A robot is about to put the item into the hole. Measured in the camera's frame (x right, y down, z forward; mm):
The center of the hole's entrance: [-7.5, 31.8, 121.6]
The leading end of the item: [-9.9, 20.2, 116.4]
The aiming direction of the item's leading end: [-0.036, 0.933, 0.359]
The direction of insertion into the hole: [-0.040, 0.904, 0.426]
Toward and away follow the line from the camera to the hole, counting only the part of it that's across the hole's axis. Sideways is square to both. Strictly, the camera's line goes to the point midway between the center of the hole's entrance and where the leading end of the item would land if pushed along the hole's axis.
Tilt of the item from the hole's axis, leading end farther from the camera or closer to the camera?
Closer
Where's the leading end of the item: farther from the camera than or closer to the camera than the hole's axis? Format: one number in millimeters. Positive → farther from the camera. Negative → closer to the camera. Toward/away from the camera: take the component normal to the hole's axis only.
0.4
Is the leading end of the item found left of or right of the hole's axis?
Left
